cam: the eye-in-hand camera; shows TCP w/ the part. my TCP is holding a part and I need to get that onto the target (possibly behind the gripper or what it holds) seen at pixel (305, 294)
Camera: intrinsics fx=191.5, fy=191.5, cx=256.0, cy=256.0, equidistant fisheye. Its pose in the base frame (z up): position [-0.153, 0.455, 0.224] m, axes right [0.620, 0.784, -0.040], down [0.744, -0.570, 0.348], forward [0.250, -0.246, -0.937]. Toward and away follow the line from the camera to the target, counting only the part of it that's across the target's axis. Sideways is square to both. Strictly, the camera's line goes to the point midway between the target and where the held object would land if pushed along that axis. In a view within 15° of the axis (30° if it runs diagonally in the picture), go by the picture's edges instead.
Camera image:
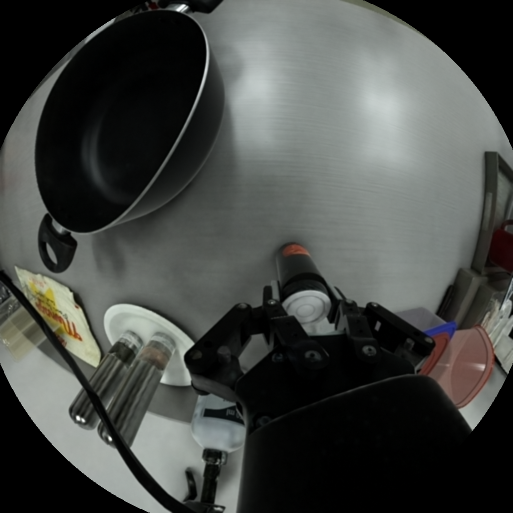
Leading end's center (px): (303, 299)
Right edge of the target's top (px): (327, 285)
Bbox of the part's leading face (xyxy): [278, 279, 327, 315]
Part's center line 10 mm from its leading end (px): (305, 308)
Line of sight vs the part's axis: 45°
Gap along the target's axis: 0.007 m
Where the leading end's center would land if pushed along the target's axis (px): (301, 295)
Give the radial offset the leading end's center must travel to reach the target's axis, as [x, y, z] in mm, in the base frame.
[1.2, 2.8, 0.0]
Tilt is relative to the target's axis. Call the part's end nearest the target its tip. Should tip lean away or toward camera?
away
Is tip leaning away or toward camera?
toward
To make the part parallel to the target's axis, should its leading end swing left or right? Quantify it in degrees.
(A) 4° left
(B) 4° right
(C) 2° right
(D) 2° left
A
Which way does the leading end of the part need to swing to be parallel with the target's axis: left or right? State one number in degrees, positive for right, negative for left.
-4
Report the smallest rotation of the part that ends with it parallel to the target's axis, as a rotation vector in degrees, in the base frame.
[-7, -8, 0]
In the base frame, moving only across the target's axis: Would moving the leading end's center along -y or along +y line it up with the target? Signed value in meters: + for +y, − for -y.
0.003
